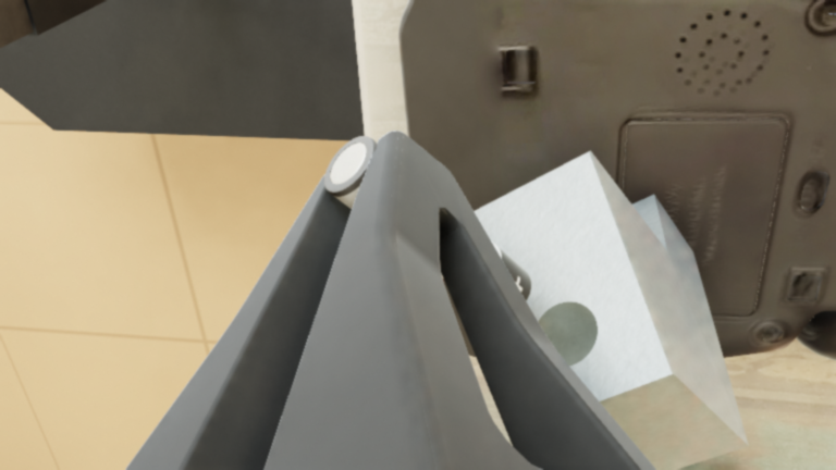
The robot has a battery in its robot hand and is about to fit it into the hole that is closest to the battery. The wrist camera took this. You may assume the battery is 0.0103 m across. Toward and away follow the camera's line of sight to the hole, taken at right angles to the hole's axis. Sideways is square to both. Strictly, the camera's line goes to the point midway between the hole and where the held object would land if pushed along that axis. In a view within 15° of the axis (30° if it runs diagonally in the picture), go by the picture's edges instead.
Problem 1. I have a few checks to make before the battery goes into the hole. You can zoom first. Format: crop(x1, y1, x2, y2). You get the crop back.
crop(440, 210, 650, 420)
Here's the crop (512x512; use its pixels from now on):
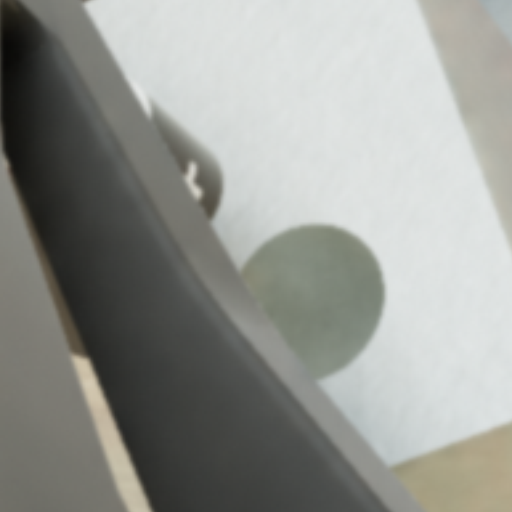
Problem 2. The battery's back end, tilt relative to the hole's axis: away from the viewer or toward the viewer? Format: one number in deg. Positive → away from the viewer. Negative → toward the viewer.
8
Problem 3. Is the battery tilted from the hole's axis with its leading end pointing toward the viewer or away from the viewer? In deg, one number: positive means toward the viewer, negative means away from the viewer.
8
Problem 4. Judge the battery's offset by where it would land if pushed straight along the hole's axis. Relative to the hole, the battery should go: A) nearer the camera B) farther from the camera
A
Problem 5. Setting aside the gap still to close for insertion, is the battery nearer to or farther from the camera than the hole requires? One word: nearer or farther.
farther
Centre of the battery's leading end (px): [177, 209]
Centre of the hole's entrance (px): [304, 302]
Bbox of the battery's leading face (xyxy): [123, 151, 234, 269]
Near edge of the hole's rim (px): [364, 349]
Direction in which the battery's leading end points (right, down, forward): [0.63, 0.50, 0.60]
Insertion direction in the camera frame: [0.56, 0.43, 0.71]
